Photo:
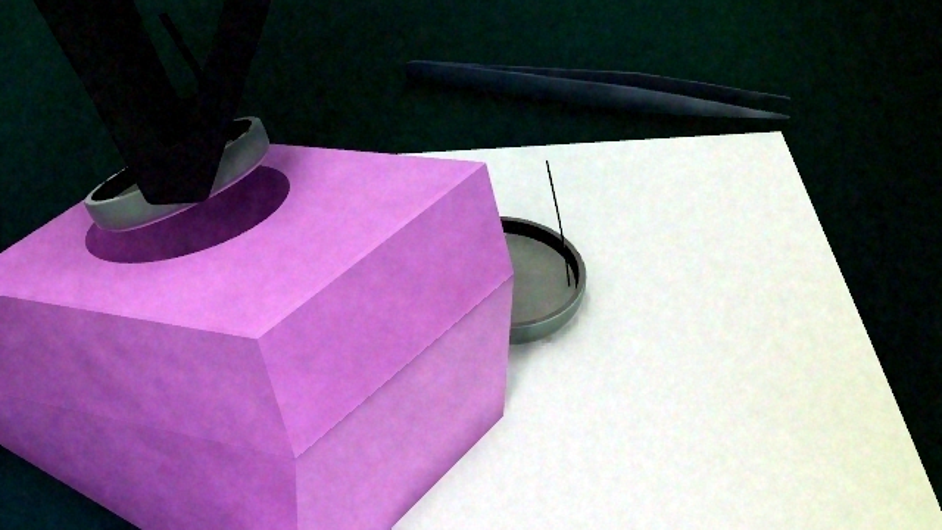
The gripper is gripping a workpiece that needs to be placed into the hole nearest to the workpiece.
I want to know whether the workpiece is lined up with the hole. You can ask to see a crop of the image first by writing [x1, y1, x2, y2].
[50, 40, 420, 410]
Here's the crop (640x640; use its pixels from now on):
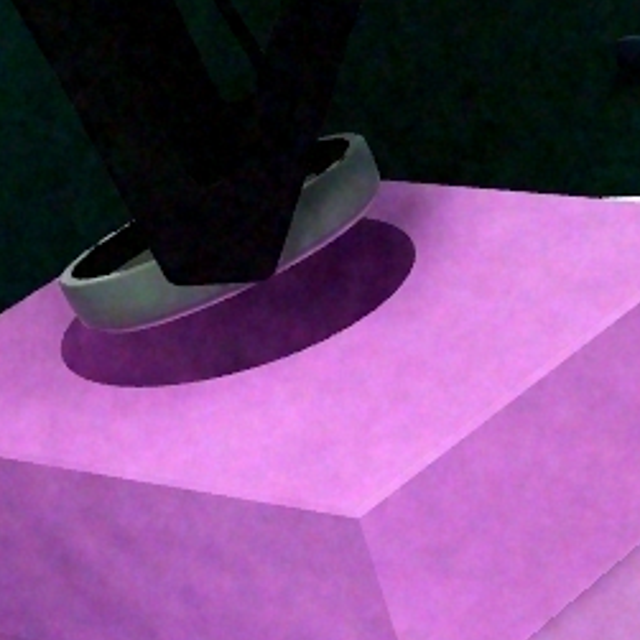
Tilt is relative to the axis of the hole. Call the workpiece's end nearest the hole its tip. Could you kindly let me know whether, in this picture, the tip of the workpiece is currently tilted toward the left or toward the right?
The tip is tilted toward the right.
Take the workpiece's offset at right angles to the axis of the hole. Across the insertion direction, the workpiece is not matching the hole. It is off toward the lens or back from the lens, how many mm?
Toward the lens, 6.5 mm.
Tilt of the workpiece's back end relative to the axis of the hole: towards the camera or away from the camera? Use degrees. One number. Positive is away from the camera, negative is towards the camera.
11.0
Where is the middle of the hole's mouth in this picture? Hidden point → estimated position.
[238, 298]
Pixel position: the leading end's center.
[238, 263]
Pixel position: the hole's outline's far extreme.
[218, 236]
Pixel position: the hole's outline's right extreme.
[413, 242]
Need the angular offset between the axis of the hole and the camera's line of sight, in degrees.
68.3°
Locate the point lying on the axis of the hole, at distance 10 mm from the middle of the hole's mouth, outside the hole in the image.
[218, 237]
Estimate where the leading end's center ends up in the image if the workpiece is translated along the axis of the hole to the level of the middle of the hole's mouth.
[253, 310]
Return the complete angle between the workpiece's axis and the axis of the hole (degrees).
13.8°
